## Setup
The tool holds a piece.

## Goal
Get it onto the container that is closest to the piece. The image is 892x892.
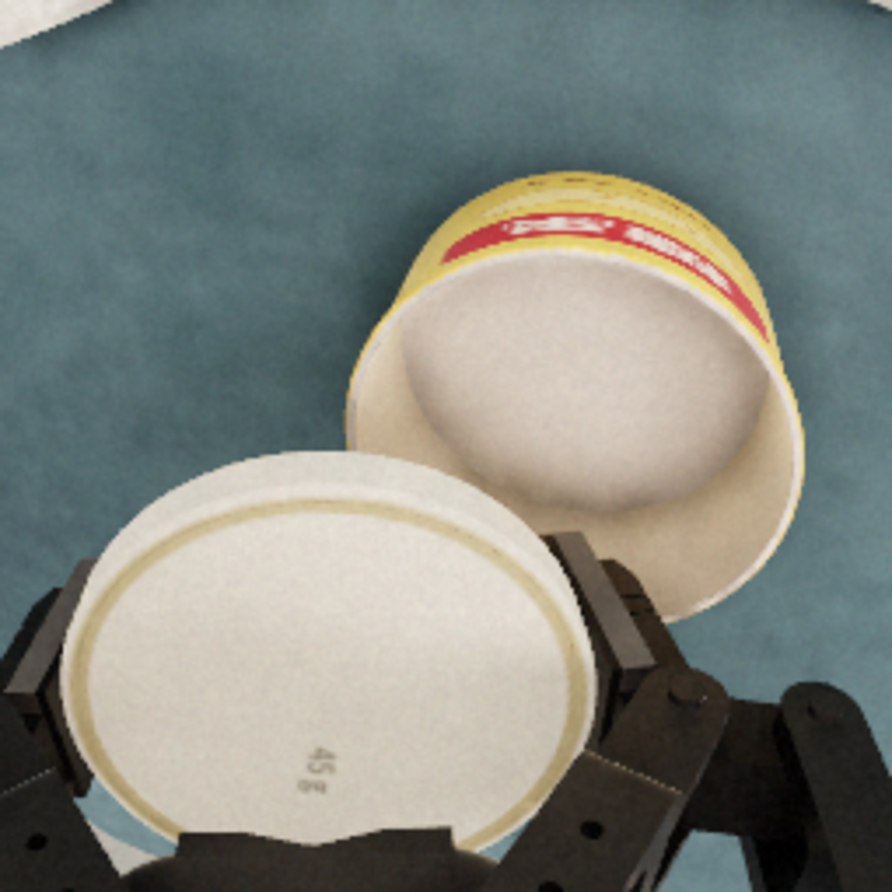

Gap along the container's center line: 35 mm
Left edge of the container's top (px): (343, 404)
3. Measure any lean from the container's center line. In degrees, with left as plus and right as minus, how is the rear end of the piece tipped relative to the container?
-14°
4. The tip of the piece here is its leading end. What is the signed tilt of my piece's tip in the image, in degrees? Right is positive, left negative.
-14°
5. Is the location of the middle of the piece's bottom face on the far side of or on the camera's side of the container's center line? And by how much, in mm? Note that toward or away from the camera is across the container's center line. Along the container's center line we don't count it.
Far side, 24 mm
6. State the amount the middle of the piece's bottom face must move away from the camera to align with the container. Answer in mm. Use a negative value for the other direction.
-24
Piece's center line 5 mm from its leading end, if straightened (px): (318, 709)
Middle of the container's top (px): (571, 468)
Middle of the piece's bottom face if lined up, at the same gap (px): (545, 629)
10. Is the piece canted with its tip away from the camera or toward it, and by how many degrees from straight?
Tip away from the camera, 11°
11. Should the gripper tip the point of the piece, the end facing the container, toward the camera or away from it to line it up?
Toward the camera
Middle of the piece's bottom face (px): (328, 683)
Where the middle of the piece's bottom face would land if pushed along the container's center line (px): (386, 532)
